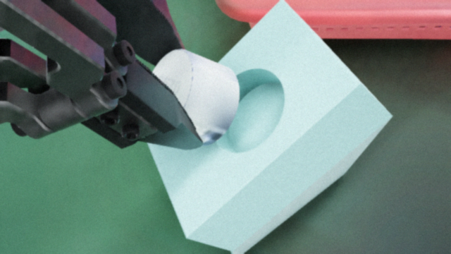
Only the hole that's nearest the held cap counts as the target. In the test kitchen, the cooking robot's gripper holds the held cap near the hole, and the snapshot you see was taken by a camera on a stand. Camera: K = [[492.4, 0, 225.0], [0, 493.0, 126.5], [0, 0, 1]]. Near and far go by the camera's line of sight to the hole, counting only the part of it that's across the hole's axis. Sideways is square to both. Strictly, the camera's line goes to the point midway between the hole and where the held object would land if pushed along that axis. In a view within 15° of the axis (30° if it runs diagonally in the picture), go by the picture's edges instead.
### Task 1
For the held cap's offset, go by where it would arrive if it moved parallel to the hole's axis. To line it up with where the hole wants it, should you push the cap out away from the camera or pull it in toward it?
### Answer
Pull in

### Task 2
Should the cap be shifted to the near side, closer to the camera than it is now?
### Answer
Yes

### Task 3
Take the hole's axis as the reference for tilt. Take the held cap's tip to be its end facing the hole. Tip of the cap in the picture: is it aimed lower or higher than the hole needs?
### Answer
higher

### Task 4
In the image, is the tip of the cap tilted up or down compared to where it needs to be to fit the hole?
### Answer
up

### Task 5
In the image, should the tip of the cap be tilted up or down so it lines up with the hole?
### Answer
down

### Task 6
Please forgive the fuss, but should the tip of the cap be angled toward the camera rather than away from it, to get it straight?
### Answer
No

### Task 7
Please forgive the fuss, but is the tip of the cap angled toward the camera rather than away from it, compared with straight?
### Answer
Yes

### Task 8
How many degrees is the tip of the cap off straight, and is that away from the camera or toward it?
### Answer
7°, toward the camera

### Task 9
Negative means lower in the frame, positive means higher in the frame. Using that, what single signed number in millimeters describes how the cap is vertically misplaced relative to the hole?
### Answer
-5.7 mm

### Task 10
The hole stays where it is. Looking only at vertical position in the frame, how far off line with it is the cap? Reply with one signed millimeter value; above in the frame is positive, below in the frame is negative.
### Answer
-5.7 mm

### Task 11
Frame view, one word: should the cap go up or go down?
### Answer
up
